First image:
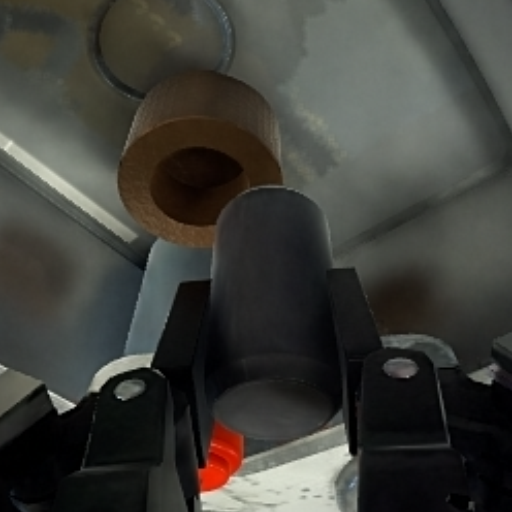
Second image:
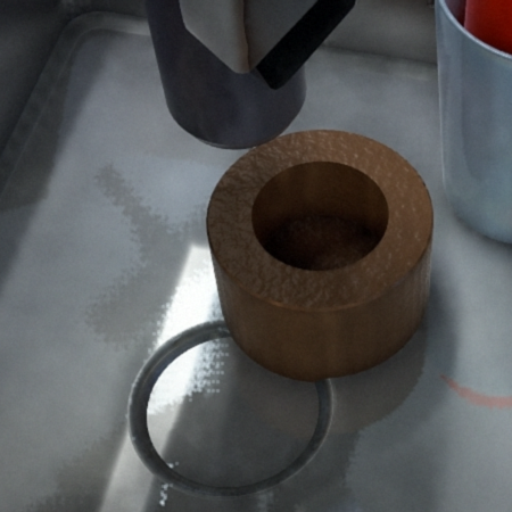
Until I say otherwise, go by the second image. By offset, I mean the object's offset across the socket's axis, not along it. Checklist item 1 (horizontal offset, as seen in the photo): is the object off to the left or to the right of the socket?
Left

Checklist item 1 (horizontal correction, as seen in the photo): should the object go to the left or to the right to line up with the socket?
Right

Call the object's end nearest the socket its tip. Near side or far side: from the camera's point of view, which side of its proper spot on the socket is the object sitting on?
Far side

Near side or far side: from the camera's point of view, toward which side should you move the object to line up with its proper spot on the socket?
Near side

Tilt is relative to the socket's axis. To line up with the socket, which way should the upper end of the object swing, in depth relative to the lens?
Away from the lens

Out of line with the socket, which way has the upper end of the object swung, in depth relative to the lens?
Toward the lens
